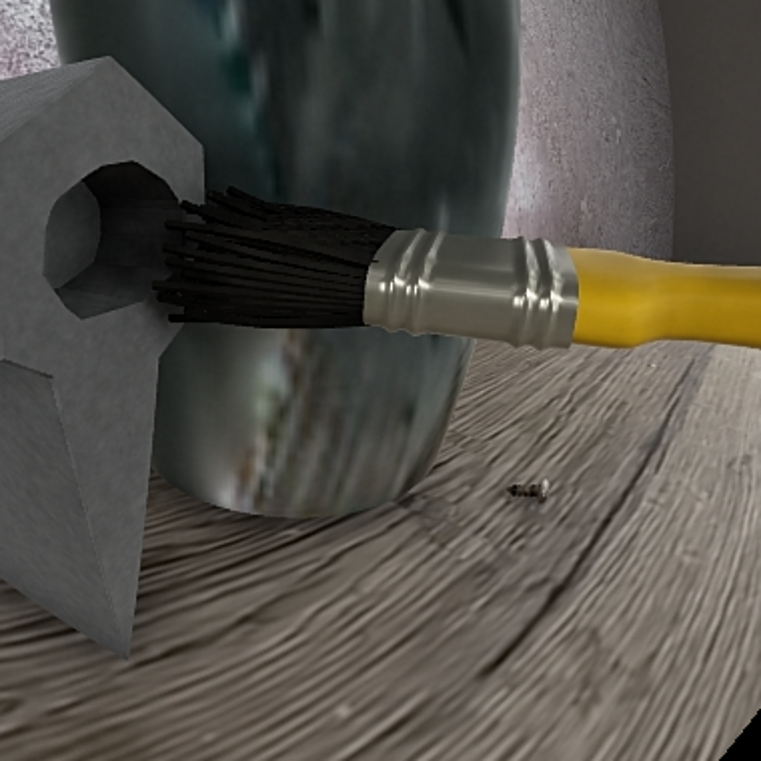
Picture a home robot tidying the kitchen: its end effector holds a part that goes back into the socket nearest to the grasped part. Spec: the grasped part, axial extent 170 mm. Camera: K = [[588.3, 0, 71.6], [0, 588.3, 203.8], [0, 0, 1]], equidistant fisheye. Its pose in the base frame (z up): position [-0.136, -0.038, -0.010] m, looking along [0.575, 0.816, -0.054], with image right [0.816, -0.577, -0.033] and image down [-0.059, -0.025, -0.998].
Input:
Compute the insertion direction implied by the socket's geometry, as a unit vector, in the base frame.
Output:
[-0.15, 0.99, 0.00]

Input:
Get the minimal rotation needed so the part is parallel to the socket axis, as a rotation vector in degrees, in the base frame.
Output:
[-3, 0, -5]

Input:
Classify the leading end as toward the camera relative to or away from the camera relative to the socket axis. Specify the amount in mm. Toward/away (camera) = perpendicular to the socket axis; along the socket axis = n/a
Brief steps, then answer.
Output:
Leading end at (193, 250), socket at (121, 235)
Gap along the axis ≈ 1.4 mm
Pushed straight in, it lands at (186, 250)
Its miss has a component of 65.9 px away from the camera
Scale that way ≈ 4.04 px/mm
Offset = 65.9 / 4.04 = 16.3 mm
=> away, 16.3 mm

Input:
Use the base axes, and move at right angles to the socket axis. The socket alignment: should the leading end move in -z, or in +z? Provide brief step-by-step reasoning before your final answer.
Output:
Move down in the image ≈ -1.5 mm, along [-0.16, -0.02, -0.99]
Move away from the camera ≈ -16.3 mm, along [0.98, 0.15, -0.16]
z: -1.5 × -0.99 + -16.3 × -0.16 = 4.1 mm
=> +z

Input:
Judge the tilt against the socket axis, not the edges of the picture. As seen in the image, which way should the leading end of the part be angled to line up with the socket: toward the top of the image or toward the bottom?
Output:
bottom

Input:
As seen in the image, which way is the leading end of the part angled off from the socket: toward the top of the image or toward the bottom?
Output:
top

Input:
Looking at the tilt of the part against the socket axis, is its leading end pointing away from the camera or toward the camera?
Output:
toward

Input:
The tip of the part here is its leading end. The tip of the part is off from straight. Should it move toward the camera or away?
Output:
away

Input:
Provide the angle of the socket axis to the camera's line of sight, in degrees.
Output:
49 degrees

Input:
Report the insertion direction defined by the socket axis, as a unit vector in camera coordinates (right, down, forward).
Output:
[-0.69, -0.02, 0.72]

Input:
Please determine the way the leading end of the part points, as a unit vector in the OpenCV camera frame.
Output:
[-0.76, -0.06, 0.65]

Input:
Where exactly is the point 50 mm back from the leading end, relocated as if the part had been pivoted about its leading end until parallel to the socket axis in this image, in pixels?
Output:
(517, 272)

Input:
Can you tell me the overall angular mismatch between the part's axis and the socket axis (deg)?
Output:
6 degrees
